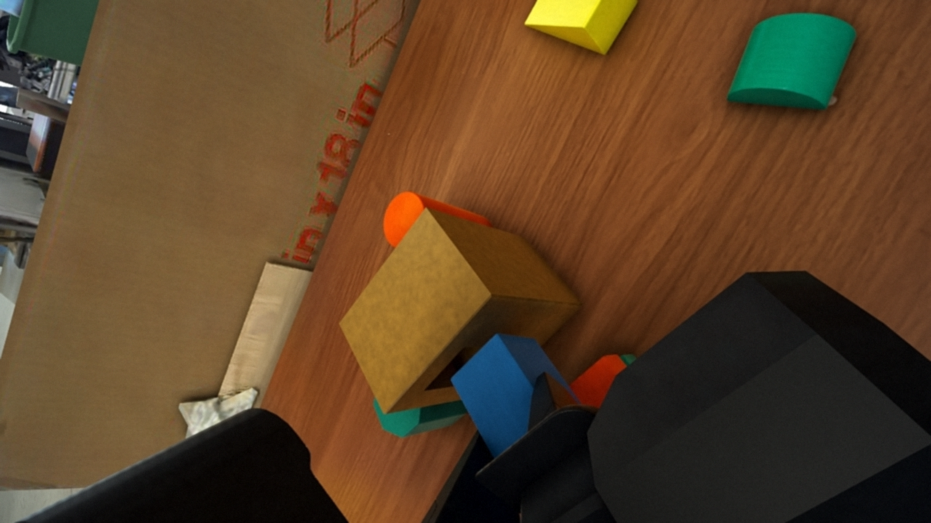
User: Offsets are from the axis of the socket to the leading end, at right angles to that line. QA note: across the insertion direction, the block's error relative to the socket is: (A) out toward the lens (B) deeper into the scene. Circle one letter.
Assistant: A
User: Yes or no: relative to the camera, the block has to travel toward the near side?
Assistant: No
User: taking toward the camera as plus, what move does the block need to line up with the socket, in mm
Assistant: -14.6 mm
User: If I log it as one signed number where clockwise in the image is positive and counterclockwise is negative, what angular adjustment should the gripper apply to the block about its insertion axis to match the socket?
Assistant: -3°
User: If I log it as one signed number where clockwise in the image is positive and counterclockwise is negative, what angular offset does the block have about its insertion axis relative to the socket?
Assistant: 3°
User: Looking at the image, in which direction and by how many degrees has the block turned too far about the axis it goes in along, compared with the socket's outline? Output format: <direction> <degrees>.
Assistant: clockwise 3
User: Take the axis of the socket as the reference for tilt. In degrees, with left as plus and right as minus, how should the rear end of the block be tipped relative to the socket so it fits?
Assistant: -2°
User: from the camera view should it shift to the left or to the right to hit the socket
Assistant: to the left
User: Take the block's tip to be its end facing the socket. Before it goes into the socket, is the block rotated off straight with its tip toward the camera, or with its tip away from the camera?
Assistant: It's rotated with its tip away from the camera.
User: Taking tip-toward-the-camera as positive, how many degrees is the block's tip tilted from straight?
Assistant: -3 degrees
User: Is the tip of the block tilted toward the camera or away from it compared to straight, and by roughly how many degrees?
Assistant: Away from the camera, 3°
